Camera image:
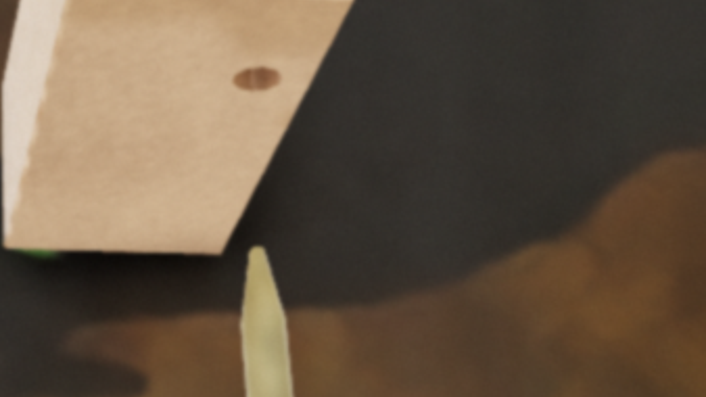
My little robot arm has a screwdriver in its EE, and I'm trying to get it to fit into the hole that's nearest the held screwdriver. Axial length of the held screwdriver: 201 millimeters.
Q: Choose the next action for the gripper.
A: Swing the screwdriver's tail end 13.6° away from the camera, pivoting on its leading end. Shift the screwdriver 2.0 mm right and 5.9 mm away from the camera. Then push it straight in.
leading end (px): (256, 250)
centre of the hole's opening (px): (257, 79)
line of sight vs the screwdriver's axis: 53.4°
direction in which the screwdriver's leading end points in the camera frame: [-0.07, -0.78, 0.62]
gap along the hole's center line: 30.2 mm
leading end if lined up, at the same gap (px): (272, 265)
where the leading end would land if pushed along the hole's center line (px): (242, 61)
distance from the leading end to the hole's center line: 6.2 mm
